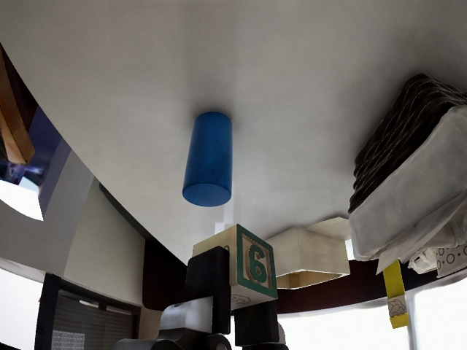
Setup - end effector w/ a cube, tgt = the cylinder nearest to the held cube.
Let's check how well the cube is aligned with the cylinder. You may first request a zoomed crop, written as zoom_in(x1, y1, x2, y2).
zoom_in(160, 170, 330, 340)
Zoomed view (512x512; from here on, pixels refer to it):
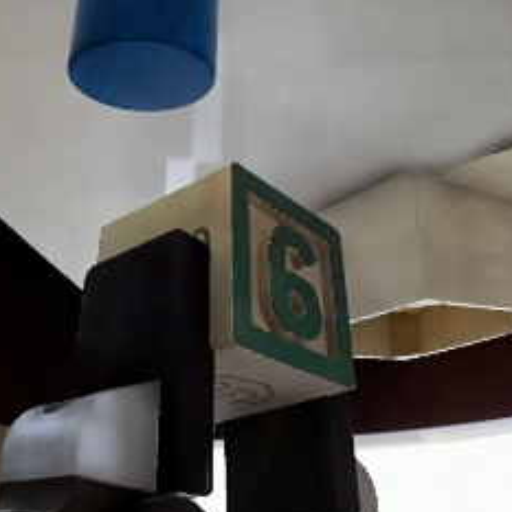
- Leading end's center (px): (221, 229)
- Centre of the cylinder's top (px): (141, 80)
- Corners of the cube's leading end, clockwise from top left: (101, 223), (232, 158), (340, 231), (213, 282)
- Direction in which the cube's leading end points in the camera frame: [0.00, -0.67, 0.74]
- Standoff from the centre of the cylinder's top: 30 mm
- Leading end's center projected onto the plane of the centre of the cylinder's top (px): (222, 85)
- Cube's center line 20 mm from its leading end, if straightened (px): (221, 340)
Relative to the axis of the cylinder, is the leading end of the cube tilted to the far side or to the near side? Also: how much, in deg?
12 deg to the far side
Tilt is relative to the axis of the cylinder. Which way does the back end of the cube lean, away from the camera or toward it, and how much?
Toward the camera, 12 degrees.
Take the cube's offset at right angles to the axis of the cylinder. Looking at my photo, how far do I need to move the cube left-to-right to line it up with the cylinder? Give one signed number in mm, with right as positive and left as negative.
-16 mm
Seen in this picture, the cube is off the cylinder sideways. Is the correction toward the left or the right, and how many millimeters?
Toward the left, 16 mm
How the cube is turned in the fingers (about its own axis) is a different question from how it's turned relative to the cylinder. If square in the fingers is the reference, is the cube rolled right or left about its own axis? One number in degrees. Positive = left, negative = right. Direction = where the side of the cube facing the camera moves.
0
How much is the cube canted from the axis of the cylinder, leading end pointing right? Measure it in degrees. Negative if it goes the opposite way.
1
